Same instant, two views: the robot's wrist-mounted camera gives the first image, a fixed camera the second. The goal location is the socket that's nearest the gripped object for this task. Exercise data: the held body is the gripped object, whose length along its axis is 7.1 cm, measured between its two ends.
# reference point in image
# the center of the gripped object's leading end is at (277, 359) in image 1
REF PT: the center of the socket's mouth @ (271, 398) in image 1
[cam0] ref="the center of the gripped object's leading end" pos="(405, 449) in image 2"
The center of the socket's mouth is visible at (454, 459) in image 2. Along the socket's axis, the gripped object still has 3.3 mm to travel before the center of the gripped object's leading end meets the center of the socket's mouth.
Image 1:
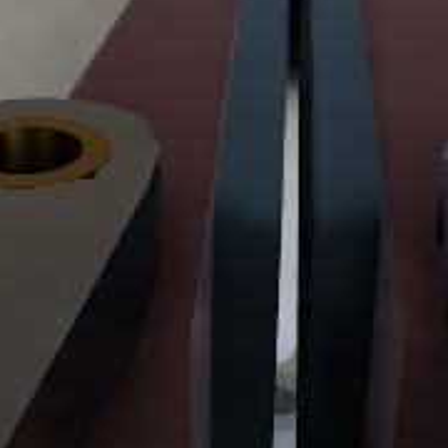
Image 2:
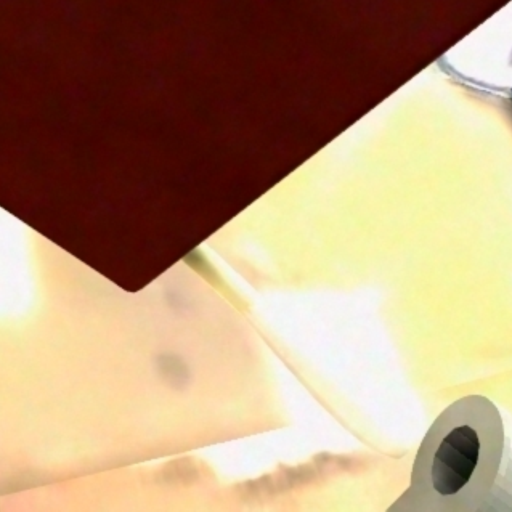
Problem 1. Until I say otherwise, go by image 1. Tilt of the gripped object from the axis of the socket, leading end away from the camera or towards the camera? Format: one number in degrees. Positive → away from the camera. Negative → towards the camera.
14

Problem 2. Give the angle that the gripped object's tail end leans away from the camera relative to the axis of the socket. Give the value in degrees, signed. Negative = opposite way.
-14

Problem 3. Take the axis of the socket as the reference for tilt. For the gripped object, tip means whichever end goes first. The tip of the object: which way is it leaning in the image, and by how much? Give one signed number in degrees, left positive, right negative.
-6°

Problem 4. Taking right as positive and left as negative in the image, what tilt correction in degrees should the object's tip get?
-6°
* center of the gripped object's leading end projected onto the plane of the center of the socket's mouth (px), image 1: (272, 385)
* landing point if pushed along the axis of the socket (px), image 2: (433, 470)
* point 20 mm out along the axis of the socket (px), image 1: (304, 232)
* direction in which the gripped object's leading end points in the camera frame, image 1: [-0.02, 0.81, 0.59]

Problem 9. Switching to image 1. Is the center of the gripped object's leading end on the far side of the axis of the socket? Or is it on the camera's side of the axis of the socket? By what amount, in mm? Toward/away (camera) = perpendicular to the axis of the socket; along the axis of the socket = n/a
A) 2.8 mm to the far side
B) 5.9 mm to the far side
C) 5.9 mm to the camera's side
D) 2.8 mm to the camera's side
A

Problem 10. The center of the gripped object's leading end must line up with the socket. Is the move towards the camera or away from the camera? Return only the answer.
towards
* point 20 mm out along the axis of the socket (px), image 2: (282, 326)
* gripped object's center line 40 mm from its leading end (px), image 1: (292, 36)
